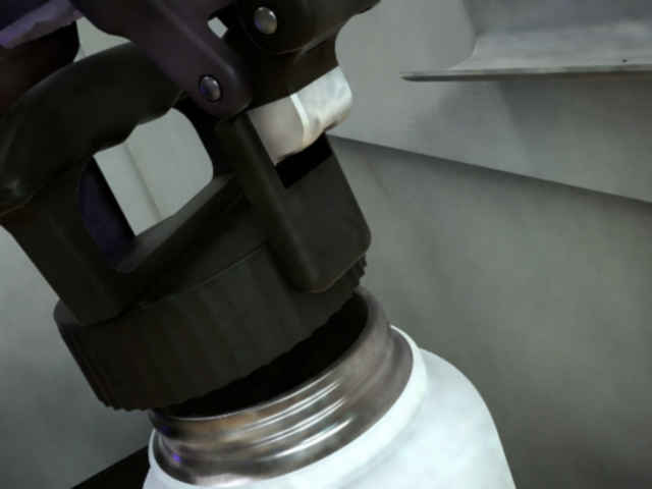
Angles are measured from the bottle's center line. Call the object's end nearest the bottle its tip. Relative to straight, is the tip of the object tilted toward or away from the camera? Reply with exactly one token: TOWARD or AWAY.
TOWARD
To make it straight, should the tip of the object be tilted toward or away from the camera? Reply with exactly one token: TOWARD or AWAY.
AWAY
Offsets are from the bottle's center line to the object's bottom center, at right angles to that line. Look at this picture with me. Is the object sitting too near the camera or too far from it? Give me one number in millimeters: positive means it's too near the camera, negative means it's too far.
-3.9 mm
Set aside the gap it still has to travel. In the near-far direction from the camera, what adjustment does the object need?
Move it nearer the camera.
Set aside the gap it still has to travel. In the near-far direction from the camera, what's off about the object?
It's too far from the camera.
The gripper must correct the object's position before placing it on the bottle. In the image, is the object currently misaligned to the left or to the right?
To the left
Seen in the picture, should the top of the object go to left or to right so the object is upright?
right
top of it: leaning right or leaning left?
left
